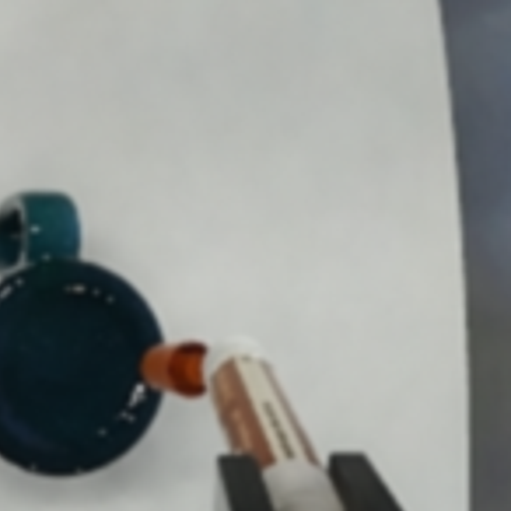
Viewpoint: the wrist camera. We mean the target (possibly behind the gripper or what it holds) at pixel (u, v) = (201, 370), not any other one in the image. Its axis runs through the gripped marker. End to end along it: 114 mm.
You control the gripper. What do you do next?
Tilt the gripped marker's rear end 18° up in the image and 21° away from the camera, pivoting on its leading end. Move the gripped marker 1.7 mm down in the image and 7.9 mm away from the camera. Then slide it straight on.

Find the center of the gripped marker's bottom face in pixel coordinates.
(235, 366)

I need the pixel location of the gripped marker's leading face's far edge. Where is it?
(267, 372)

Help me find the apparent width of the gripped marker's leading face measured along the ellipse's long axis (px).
66 px

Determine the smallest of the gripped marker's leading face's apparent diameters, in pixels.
62 px

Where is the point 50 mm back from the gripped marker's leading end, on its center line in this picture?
(264, 438)

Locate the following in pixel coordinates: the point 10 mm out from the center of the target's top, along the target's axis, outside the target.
(217, 371)

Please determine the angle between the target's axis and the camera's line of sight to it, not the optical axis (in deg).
28°

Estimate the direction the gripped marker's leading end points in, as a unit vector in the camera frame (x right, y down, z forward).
[-0.02, -0.37, 0.93]

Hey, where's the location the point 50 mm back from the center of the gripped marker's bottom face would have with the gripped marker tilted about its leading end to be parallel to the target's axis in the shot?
(348, 373)

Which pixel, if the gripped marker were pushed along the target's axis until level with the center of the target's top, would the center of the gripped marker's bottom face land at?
(178, 363)
